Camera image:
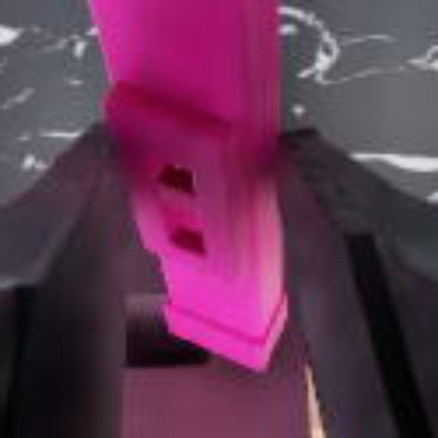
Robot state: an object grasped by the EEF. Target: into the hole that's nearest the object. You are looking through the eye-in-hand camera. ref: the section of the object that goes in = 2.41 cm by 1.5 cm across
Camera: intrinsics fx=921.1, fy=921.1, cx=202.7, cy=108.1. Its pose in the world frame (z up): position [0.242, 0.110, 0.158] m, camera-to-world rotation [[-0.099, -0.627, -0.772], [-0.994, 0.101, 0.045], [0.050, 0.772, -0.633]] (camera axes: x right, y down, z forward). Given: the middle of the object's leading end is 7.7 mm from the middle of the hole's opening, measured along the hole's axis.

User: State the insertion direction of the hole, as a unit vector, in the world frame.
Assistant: [-1.00, 0.00, 0.00]
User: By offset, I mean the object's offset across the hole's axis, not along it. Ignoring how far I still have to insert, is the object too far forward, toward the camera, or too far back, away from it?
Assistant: It's too far forward.
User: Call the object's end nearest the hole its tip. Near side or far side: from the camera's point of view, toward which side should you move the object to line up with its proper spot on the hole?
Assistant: Far side
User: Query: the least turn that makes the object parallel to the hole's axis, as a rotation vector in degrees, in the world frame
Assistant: [0, 6, 1]
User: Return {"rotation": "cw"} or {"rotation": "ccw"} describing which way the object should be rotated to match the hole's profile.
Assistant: {"rotation": "ccw"}
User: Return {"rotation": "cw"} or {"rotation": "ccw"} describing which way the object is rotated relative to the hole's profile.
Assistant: {"rotation": "cw"}
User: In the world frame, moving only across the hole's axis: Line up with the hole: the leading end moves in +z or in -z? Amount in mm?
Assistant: 4.1 mm -z
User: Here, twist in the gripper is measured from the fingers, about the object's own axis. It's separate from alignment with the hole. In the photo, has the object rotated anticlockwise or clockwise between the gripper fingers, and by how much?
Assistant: It has rotated 29° clockwise between the fingers.
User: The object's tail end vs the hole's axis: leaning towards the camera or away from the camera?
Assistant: towards
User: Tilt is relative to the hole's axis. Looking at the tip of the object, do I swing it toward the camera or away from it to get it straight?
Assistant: Toward
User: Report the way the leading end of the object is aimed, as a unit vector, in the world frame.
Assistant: [-0.99, 0.02, -0.11]
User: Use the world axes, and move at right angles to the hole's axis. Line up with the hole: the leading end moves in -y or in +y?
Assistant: +y
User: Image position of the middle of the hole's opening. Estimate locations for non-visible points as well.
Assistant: (151, 330)
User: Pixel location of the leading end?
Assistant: (227, 324)
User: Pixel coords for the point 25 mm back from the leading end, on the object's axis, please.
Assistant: (222, 282)
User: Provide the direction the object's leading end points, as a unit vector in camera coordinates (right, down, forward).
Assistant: [0.07, 0.54, 0.84]
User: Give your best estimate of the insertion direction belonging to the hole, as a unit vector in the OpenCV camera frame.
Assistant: [0.10, 0.63, 0.77]
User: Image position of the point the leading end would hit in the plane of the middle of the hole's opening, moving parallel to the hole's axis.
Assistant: (230, 338)
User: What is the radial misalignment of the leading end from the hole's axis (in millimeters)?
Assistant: 19.3
